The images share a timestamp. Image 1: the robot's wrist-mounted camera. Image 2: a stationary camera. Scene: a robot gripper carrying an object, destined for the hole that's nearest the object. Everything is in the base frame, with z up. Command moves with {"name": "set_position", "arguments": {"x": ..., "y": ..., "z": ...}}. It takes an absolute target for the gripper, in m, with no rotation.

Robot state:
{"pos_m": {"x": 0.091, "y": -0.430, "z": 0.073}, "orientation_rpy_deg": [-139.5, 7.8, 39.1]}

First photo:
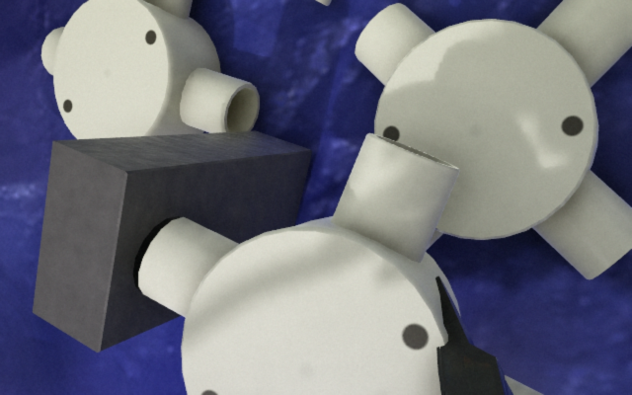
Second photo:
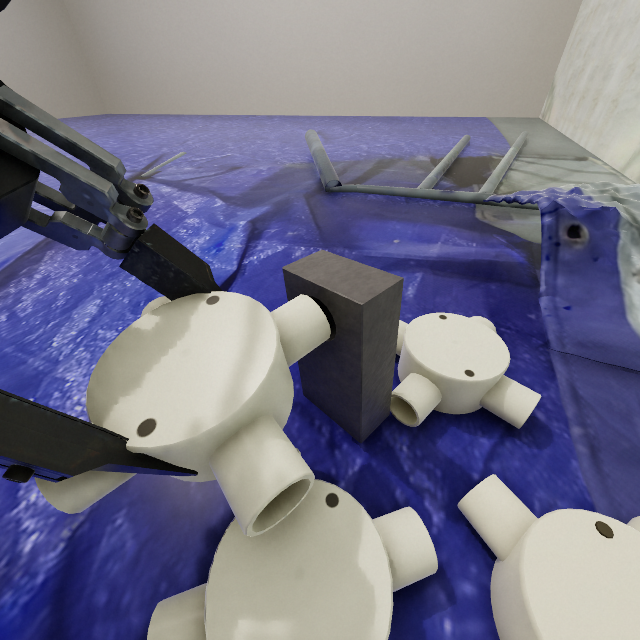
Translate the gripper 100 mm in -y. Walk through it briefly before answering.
Now at {"x": 0.091, "y": -0.430, "z": 0.073}
Move by {"x": 0.000, "y": -0.100, "z": 0.000}
x: 0.091 + 0.000 = 0.091
y: -0.430 - 0.100 = -0.530
z: 0.073 + 0.000 = 0.073
Answer: {"name": "set_position", "arguments": {"x": 0.091, "y": -0.530, "z": 0.073}}
